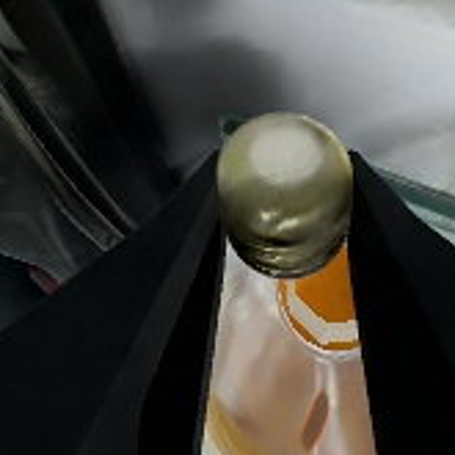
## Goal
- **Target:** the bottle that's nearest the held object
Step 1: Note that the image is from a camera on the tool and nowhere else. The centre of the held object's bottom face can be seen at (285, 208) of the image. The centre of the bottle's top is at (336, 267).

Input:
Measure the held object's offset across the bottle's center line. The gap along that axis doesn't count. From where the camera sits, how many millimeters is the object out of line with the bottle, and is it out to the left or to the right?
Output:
12.8 mm, to the left
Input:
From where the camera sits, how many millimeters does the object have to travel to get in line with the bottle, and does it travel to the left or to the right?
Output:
12.8 mm, to the right
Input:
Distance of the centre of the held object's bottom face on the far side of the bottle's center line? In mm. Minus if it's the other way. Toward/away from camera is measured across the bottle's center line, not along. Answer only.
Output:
8.2
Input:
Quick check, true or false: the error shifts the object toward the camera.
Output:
False
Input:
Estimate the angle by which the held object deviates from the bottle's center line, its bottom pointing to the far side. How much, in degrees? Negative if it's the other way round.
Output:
-1
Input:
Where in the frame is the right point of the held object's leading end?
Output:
(349, 221)
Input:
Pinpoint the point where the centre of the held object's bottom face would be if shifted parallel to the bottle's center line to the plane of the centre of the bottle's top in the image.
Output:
(285, 216)
